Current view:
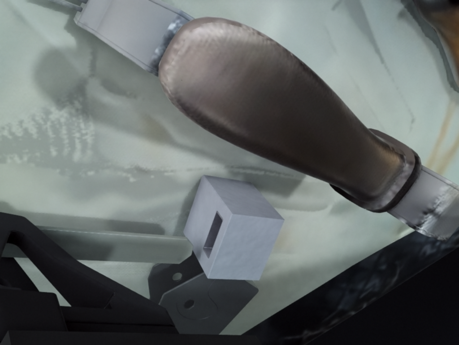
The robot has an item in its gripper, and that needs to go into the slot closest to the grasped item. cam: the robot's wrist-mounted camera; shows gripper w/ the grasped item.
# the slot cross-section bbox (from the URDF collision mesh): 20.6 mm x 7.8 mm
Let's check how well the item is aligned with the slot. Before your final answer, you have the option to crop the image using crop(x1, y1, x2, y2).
crop(50, 155, 240, 345)
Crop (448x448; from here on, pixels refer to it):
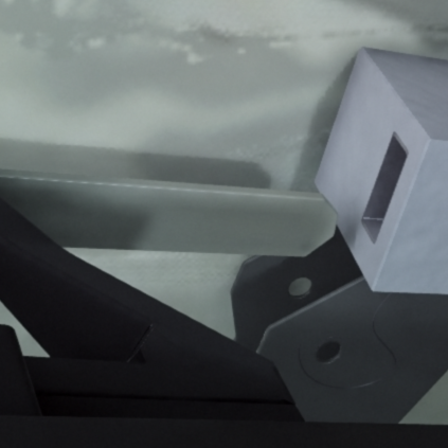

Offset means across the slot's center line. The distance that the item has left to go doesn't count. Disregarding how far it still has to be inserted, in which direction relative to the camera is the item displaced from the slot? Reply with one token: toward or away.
away

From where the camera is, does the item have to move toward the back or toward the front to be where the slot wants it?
front

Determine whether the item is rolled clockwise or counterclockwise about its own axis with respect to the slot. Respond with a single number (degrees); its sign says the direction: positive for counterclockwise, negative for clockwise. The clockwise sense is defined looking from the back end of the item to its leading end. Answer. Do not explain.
-4

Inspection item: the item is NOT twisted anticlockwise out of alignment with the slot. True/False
True

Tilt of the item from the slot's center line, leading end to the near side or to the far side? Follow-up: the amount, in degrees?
2° to the far side

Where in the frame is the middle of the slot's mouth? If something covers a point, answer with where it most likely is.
(384, 187)

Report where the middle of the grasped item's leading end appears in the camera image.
(335, 225)

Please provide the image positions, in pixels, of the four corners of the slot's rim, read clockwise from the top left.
(393, 134), (407, 154), (375, 241), (362, 219)

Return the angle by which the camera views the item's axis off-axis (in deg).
63

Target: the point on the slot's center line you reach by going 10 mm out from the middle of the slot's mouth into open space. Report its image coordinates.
(339, 184)

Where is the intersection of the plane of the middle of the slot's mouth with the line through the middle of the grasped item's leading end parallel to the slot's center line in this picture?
(360, 227)

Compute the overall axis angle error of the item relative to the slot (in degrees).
2
